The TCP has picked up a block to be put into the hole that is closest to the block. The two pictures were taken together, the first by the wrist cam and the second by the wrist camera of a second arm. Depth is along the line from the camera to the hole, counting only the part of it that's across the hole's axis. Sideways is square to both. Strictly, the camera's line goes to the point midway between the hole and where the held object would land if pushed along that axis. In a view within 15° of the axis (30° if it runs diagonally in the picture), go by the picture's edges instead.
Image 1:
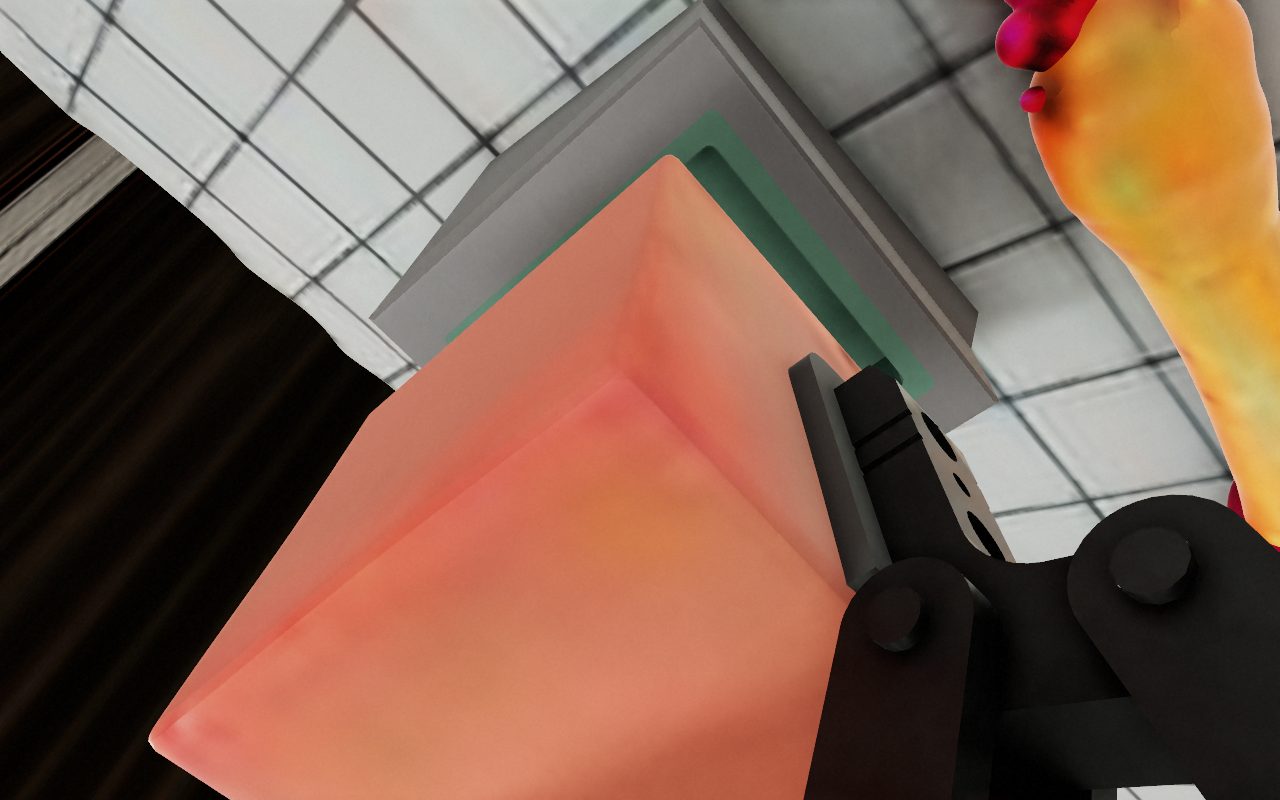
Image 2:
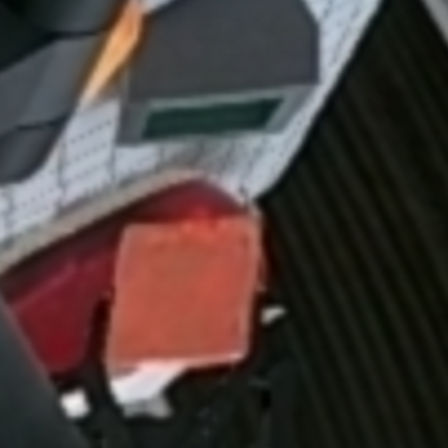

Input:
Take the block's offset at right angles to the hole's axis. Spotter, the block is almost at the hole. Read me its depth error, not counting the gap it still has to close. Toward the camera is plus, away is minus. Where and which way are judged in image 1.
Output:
+13 mm
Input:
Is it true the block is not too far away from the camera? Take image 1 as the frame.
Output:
Yes
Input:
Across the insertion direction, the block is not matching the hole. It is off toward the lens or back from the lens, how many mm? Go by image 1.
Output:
Toward the lens, 13 mm.
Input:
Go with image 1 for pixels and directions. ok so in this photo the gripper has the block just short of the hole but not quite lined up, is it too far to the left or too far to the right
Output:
too far to the left
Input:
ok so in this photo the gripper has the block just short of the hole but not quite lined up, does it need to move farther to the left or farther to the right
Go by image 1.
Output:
farther to the right
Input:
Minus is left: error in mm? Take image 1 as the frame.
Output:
-6 mm
